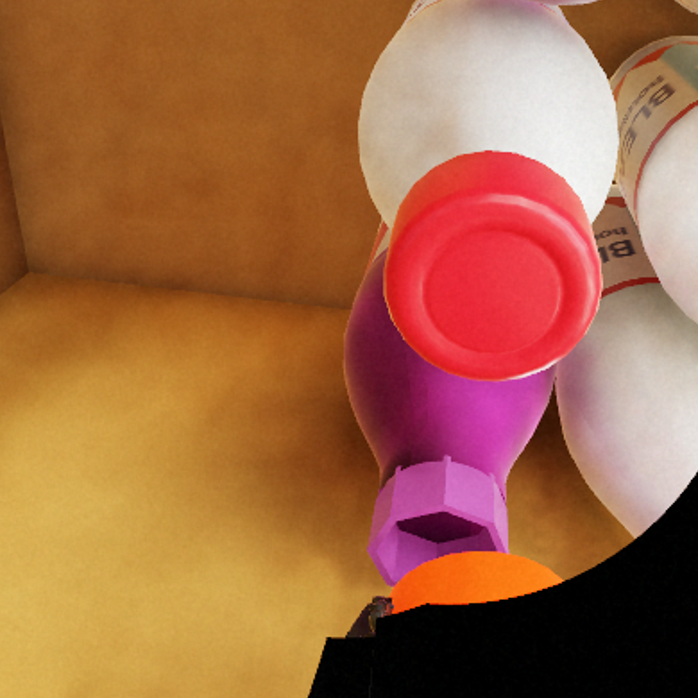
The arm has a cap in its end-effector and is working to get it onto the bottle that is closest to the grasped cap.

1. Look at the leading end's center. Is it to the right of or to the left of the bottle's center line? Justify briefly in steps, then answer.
Leading end at (480, 614), bottle at (438, 554)
Gap along the axis ≈ 13.4 mm
Pushed straight on, it lands at (480, 548)
Its miss has a component of 42.0 px to the right
Scale that way ≈ 5.68 px/mm
Offset = 42.0 / 5.68 = 7.4 mm
=> right

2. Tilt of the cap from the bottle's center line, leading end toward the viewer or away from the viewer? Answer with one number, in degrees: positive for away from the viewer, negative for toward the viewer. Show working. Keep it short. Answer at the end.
Leading end at (480, 614)
10 mm back along its center line: (480, 673)
If it were straight, that would be at (480, 673)
The difference has a component of 0.4 px away from the viewer
At about 3.97 px/mm, that's 0.4 / 3.97 = 0.1 mm
Its back end leans asin(0.1 / 10) = 1° that way, so its leading end points toward the viewer
=> -1

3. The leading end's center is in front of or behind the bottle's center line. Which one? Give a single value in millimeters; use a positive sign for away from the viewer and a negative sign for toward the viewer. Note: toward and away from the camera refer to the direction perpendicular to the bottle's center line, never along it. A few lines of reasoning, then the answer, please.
Leading end at (480, 614), bottle at (438, 554)
Gap along the axis ≈ 13.4 mm
Pushed straight on, it lands at (480, 548)
Its miss has a component of 7.0 px toward the viewer
Scale that way ≈ 3.86 px/mm
Offset = 7.0 / 3.86 = 1.8 mm
=> -1.8
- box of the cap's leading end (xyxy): [386, 551, 575, 669]
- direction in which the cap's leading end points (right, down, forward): [-0.02, -0.56, 0.83]
